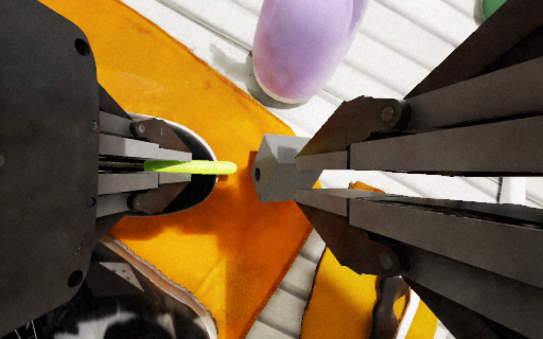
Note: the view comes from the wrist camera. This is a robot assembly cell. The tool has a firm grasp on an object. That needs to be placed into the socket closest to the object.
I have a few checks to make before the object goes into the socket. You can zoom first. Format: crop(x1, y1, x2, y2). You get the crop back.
crop(170, 90, 280, 200)
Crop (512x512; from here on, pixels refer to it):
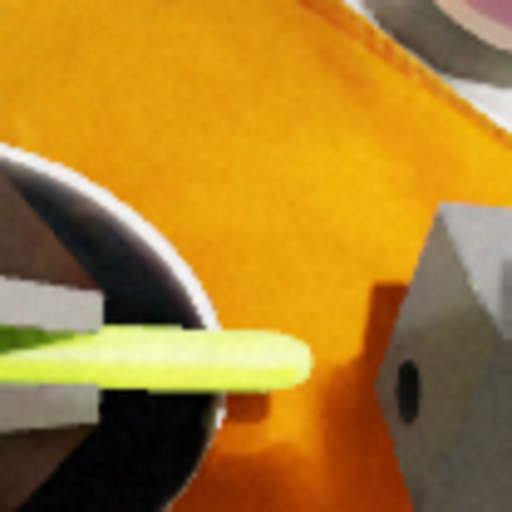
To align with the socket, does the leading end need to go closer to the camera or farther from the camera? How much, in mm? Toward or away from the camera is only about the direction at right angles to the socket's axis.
Hard to tell from this view: somewhere between 1.0 mm farther and 12.0 mm farther. I'd look again from closer, or from another side.
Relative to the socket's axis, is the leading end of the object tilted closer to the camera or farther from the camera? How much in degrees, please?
farther, 1°
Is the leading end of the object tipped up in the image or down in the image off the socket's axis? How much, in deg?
down, 1°
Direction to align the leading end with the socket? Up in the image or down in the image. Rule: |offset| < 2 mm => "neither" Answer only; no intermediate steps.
down
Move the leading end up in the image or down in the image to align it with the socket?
down
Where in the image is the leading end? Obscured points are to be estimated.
(306, 362)
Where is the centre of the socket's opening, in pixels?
(408, 392)
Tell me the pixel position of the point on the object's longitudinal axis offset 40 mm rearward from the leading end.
(59, 354)
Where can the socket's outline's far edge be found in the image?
(396, 392)
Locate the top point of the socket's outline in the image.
(408, 358)
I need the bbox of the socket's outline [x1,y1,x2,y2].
[396, 359, 420, 426]
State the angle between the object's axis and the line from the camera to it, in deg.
73°
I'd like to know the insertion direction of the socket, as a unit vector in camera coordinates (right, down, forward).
[0.91, 0.01, 0.42]
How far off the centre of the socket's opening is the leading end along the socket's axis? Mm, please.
20.6 mm
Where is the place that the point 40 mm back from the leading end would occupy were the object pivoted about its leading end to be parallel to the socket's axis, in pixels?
(58, 358)
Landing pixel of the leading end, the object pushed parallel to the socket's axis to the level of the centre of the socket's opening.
(416, 364)
